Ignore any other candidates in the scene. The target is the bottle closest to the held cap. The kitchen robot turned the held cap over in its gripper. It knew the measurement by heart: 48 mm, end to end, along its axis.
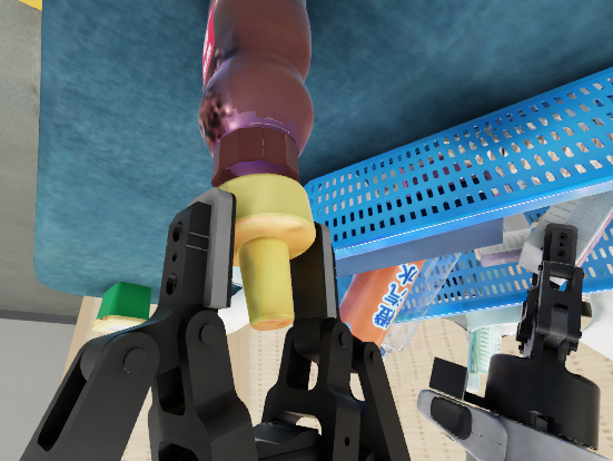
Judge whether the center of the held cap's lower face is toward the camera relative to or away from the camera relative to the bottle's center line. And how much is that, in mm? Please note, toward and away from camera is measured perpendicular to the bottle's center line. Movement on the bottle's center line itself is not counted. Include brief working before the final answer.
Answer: Leading end at (256, 203), bottle at (256, 186)
Gap along the axis ≈ 5.1 mm
Pushed straight on, it lands at (256, 192)
Its miss has a component of 6.1 px away from the camera
Scale that way ≈ 1.42 px/mm
Offset = 6.1 / 1.42 = 4.3 mm
=> away, 4.3 mm
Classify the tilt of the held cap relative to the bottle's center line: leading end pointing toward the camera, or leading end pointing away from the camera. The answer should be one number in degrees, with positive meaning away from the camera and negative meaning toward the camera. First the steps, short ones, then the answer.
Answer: If it were straight, the held cap would be seen about 58° from end-on
It's seen about 57° from end-on
Its rear end leans 58 - 57 = 1° toward the camera, so its leading end points away from the camera
=> +1
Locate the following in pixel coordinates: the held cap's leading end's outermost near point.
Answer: (256, 171)
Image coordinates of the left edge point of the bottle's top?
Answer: (212, 186)
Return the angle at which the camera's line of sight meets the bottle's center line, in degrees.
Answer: 55°
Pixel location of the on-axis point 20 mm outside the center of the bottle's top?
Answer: (256, 231)
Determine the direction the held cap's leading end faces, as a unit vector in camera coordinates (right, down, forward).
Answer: [-0.14, -0.84, 0.53]
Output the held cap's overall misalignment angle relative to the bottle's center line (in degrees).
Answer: 6°
